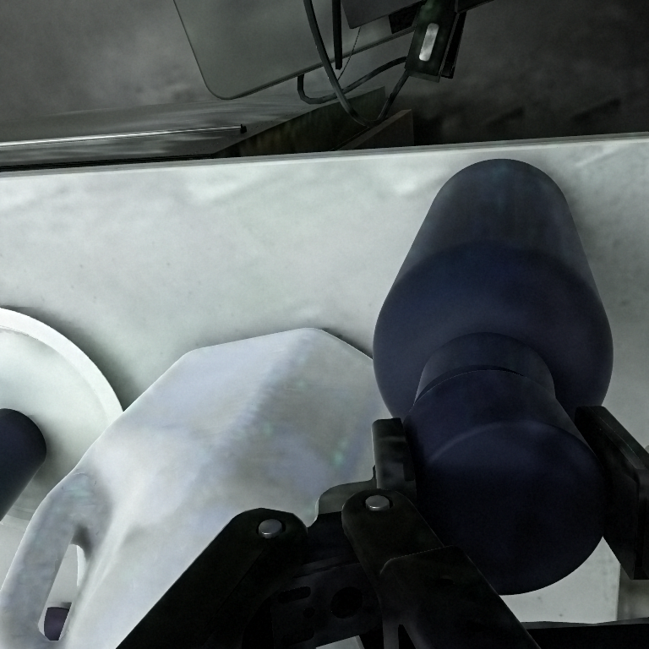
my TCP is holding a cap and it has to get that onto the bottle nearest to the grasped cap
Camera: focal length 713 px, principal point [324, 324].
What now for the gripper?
Swing the cap's rear end 12.9° to the left and 2.6° away from the viewer, pivoting on its leading end. Move the cap 1.7 mm toward the viewer. Then guide it straight on.
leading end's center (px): [482, 449]
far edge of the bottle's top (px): [478, 493]
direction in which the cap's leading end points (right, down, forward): [0.01, -0.32, 0.95]
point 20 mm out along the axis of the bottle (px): [479, 475]
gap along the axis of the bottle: 5.5 mm
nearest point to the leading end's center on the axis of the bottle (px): [481, 442]
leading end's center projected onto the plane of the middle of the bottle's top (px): [483, 437]
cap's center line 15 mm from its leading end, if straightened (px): [480, 483]
